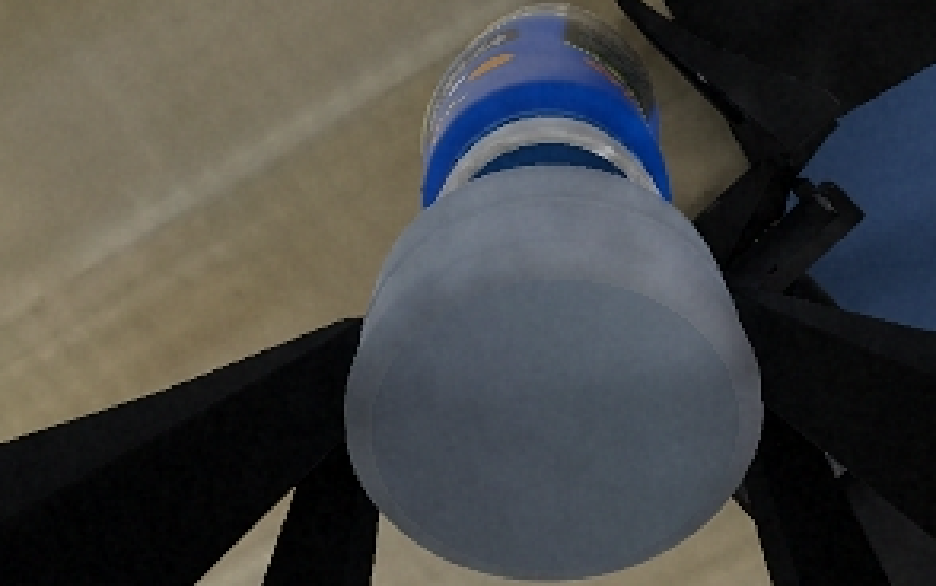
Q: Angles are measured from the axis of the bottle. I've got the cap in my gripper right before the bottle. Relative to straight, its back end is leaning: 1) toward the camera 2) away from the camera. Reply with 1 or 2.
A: 2

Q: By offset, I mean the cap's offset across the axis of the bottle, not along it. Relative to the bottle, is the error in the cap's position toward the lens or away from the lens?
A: Away from the lens

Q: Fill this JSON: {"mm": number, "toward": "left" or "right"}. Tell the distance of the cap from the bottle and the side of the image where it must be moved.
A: {"mm": 0.7, "toward": "right"}

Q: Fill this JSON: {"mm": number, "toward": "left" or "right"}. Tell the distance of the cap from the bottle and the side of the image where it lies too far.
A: {"mm": 0.7, "toward": "left"}
